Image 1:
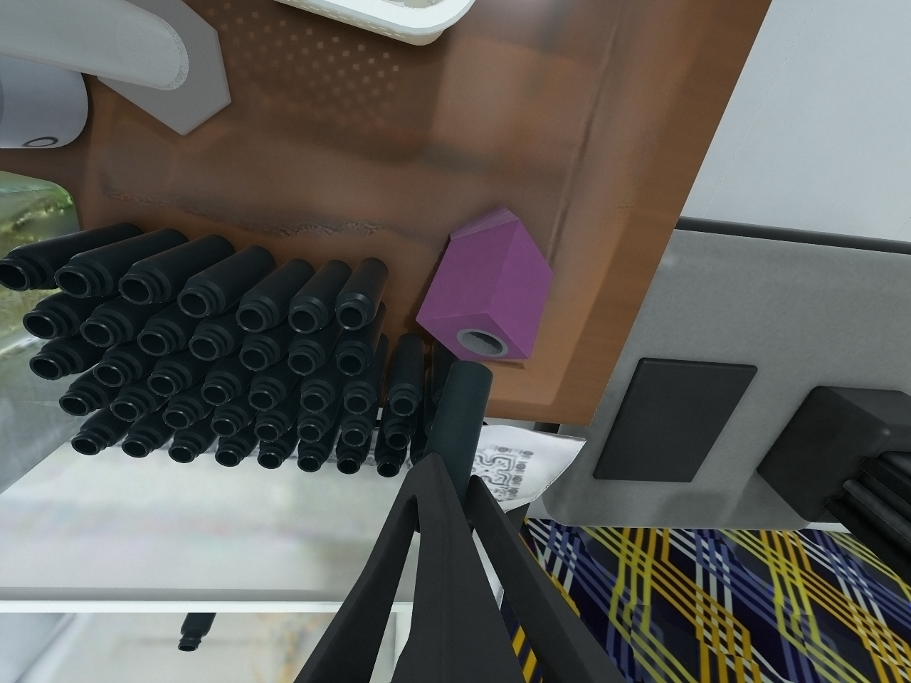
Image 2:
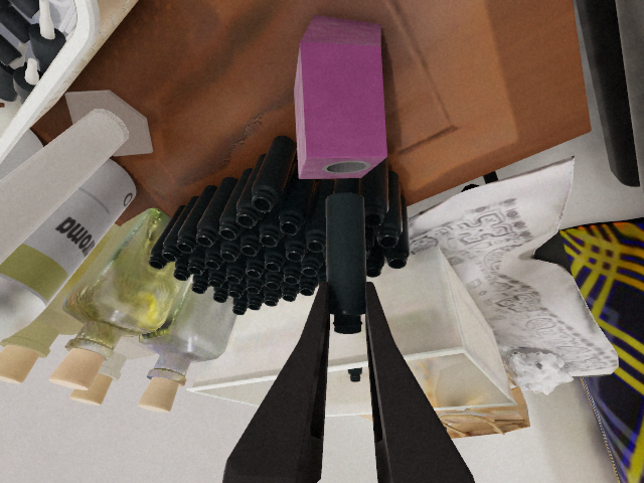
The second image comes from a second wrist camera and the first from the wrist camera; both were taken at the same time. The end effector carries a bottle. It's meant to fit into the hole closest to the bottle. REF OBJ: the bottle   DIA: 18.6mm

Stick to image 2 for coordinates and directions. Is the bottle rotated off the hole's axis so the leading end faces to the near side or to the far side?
far side

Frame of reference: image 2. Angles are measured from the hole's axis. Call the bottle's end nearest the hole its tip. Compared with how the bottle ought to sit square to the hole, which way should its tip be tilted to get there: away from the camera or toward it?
Toward it

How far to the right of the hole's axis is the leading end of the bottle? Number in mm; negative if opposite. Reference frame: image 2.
-1.6

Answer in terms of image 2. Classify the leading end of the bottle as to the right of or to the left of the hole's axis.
left

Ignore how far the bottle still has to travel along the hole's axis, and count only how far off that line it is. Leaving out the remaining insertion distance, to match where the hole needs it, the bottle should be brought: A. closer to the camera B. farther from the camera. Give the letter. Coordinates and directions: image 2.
B

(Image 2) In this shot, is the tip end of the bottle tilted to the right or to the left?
It's tilted to the right.
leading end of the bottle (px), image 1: [472, 371]
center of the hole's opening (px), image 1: [482, 343]
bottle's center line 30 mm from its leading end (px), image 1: [453, 437]
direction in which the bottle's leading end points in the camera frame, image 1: [0.26, -0.80, 0.54]
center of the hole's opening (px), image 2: [346, 167]
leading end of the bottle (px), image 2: [344, 197]
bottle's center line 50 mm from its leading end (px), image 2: [347, 301]
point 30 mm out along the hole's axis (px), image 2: [349, 227]
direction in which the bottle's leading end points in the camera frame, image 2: [-0.01, -0.99, 0.15]
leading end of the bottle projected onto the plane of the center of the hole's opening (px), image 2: [343, 166]
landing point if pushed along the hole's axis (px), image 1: [482, 340]
